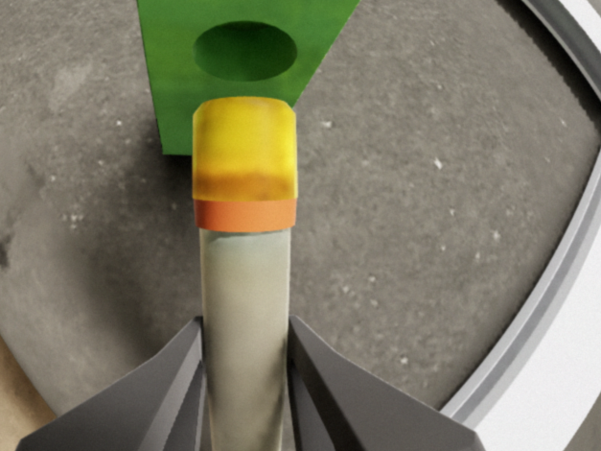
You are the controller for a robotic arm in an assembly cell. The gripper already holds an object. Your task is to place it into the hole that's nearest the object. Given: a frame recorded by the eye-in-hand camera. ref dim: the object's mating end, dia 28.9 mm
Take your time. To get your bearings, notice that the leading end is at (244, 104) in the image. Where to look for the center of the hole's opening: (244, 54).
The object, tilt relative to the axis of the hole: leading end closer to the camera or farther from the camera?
Closer
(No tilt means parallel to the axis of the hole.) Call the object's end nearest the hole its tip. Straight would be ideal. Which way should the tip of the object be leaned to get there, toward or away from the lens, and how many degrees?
Away from the lens, 18°
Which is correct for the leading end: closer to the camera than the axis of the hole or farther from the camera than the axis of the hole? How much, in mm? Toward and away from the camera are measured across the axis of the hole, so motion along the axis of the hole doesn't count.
Farther, 3.2 mm
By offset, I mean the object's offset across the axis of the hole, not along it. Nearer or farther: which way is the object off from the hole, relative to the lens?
Farther
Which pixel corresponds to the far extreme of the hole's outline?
(244, 81)
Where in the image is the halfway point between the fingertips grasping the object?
(245, 330)
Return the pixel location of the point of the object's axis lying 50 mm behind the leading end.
(245, 280)
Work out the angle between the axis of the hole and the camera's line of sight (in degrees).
54°
